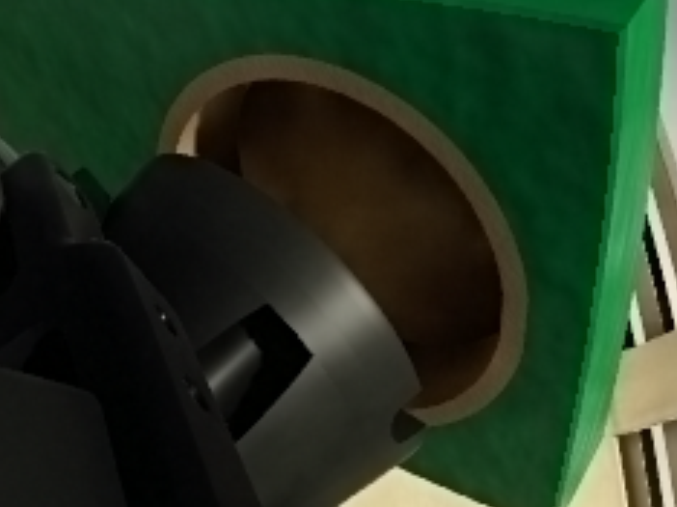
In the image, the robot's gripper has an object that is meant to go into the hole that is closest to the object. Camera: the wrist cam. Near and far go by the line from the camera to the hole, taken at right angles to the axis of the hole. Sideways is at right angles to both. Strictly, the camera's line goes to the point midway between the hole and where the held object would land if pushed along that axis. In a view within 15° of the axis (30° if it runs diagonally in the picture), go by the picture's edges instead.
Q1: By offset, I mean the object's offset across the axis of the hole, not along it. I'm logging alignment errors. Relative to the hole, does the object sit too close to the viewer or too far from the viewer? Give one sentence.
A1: It sits too far from the viewer.
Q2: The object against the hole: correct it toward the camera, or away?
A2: toward the camera
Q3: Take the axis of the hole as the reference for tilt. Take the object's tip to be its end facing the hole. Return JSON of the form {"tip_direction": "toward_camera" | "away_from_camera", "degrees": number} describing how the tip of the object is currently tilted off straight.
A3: {"tip_direction": "toward_camera", "degrees": 14.1}
